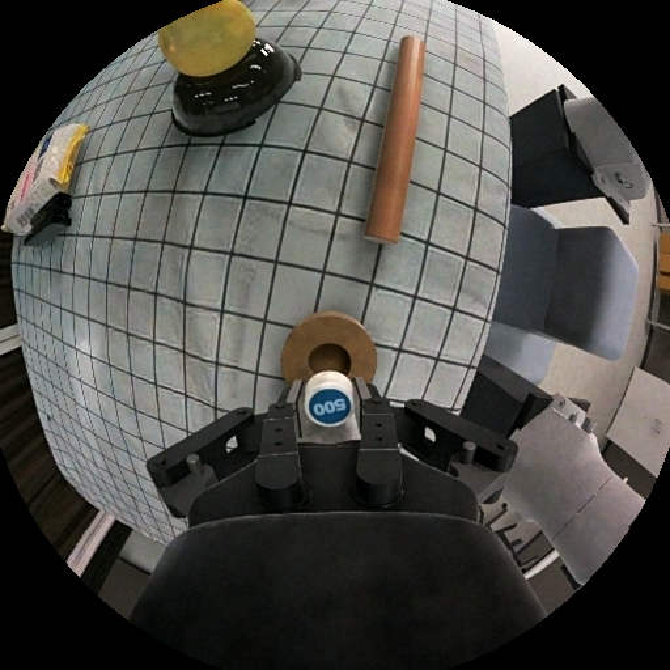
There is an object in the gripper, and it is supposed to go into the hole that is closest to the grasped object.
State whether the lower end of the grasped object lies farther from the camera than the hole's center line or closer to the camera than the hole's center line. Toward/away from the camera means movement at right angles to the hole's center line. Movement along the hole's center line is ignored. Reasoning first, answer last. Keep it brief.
Leading end at [329, 393], hole at [329, 364]
Gap along the axis ≈ 28.6 mm
Pushed straight in, it lands at [328, 374]
Its miss has a component of 10.3 px farther from the camera
Scale that way ≈ 1.23 px/mm
Offset = 10.3 / 1.23 = 8.4 mm
Final answer: farther
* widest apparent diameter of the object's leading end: 48 px
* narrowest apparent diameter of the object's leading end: 42 px
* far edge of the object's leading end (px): [330, 412]
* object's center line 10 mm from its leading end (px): [329, 400]
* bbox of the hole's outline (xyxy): [306, 343, 351, 384]
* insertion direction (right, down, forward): [-0.05, -0.26, 0.96]
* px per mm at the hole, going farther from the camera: 1.2
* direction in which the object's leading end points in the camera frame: [-0.04, -0.27, 0.96]
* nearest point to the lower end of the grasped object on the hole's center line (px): [330, 381]
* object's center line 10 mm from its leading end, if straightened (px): [329, 400]
